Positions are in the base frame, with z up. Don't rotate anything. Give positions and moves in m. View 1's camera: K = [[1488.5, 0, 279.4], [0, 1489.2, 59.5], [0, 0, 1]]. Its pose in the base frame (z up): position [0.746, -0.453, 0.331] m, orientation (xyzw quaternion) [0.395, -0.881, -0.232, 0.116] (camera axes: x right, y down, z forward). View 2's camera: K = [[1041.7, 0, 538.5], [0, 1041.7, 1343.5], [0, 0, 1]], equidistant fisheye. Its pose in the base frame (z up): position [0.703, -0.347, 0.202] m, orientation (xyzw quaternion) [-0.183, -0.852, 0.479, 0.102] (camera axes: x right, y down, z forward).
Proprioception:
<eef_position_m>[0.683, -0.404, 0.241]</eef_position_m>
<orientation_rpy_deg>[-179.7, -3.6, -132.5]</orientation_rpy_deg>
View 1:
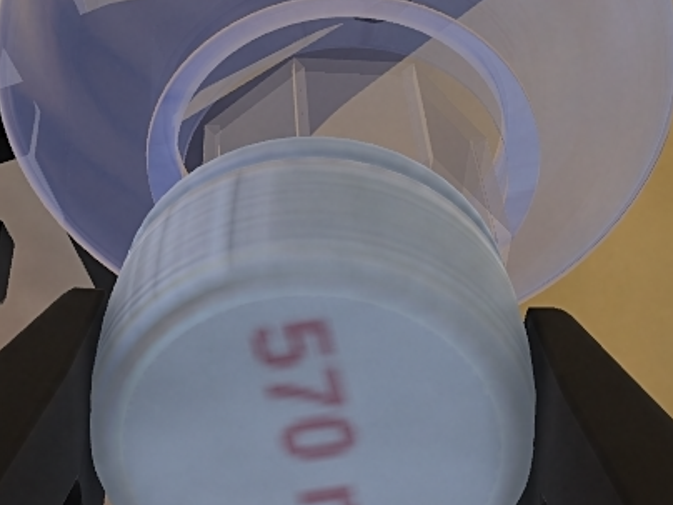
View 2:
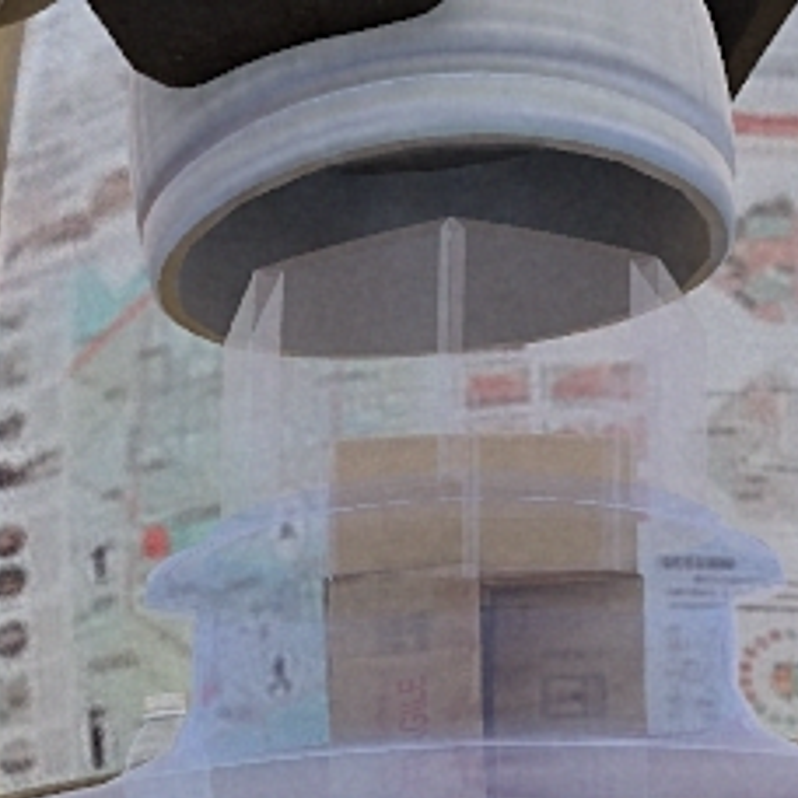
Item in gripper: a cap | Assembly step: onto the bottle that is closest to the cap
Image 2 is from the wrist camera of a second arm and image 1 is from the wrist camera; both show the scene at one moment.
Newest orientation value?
[-179.7, -3.6, -132.5]
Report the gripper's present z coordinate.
0.241 m
